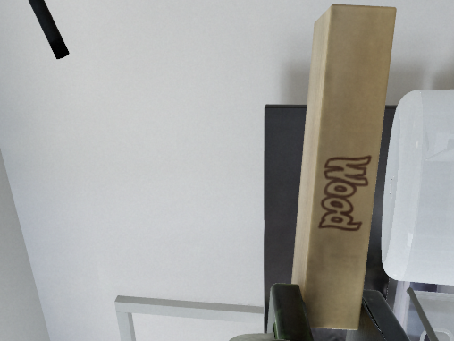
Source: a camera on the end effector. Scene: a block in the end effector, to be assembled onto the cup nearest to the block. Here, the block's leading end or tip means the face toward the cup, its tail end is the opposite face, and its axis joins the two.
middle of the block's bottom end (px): x=364, y=175
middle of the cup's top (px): x=390, y=186
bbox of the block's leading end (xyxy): [339, 6, 397, 331]
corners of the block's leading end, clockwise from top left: x=370, y=24, x=397, y=6, x=358, y=331, x=339, y=304
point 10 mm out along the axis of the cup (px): x=347, y=185
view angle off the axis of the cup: 86°
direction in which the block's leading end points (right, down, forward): [1.00, 0.05, -0.02]
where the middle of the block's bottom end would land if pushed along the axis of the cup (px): x=388, y=176
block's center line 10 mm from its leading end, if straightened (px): x=324, y=174
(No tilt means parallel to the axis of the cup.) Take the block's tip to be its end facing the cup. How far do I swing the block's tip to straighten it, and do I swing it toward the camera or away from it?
11°, toward the camera
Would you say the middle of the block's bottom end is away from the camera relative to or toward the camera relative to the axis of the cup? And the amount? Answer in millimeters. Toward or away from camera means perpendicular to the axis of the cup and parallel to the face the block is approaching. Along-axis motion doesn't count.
Hard to tell from this view: probably between 3.0 mm toward and 10.0 mm away. A closer look or another angle would help.
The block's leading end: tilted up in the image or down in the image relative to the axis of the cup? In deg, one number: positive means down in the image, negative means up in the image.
1
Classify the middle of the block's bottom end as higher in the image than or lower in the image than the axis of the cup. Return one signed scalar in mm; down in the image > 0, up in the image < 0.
-2.5
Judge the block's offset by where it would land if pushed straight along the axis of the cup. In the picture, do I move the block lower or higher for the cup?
Move it lower in the picture.
